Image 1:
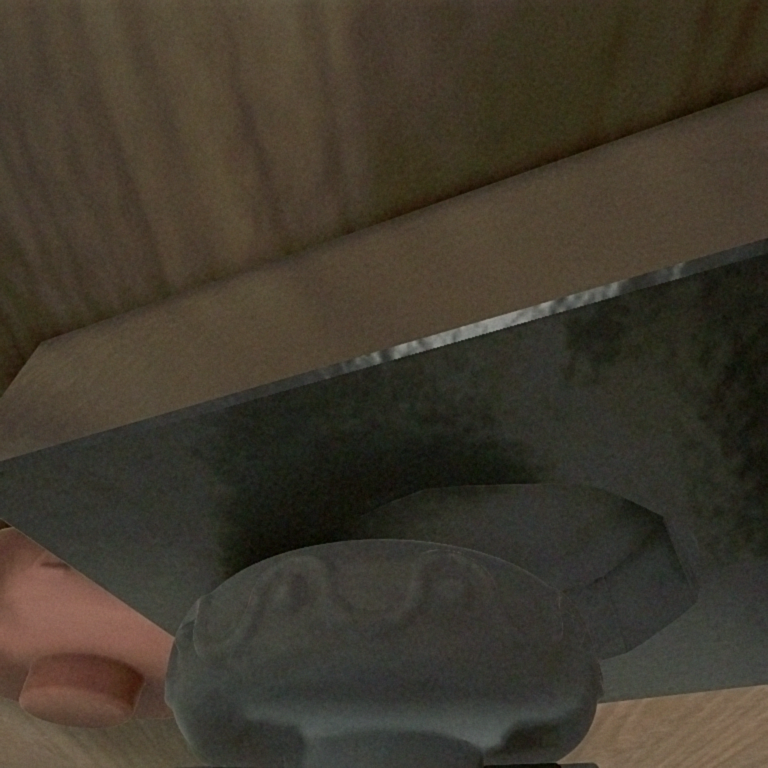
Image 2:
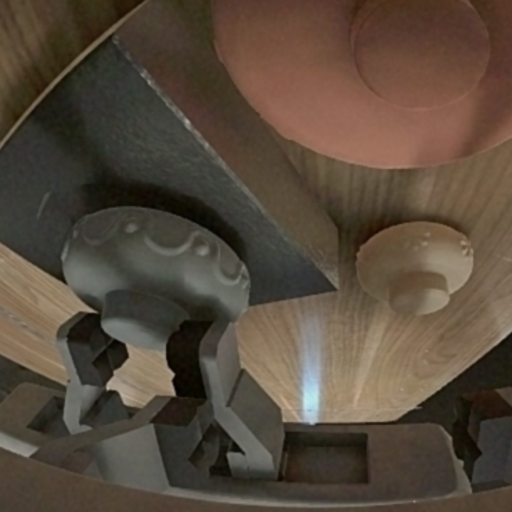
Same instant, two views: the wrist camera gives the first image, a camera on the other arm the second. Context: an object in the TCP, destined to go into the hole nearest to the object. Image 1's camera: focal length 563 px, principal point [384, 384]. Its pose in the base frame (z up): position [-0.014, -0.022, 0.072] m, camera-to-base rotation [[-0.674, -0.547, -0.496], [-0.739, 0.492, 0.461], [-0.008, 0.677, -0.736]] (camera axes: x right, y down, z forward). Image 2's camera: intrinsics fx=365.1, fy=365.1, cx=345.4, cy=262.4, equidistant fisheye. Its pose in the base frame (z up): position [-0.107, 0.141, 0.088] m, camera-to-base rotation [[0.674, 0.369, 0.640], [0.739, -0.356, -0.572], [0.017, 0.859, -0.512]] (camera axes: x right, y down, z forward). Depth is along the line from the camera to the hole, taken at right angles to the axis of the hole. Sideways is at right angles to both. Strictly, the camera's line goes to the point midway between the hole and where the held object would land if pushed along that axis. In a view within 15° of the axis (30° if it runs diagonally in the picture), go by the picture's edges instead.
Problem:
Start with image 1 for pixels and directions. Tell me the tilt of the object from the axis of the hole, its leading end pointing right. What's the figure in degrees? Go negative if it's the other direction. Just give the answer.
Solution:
0
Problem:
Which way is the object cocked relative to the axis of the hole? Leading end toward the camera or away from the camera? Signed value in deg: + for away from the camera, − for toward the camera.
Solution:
0
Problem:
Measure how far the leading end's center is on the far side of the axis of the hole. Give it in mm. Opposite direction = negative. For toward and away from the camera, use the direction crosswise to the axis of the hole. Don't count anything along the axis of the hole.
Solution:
-1.9
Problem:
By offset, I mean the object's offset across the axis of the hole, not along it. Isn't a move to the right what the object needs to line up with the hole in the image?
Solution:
Yes
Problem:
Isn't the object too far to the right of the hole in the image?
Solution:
No
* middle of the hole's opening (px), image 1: [488, 605]
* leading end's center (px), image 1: [384, 626]
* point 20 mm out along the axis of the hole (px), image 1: [507, 745]
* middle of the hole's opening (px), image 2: [120, 249]
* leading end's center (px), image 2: [160, 258]
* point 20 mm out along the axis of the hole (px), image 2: [104, 303]
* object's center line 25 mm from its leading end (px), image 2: [142, 332]
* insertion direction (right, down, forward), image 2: [-0.02, -0.86, 0.51]
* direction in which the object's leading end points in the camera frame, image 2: [-0.01, -0.85, 0.52]
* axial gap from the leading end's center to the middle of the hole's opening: 3.7 mm
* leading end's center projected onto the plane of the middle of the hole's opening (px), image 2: [162, 248]
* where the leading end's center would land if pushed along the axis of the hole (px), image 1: [384, 603]
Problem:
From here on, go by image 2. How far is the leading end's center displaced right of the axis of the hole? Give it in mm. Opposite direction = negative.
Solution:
13.8
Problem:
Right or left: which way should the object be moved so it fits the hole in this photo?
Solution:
left
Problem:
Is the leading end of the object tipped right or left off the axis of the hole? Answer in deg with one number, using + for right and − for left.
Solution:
1
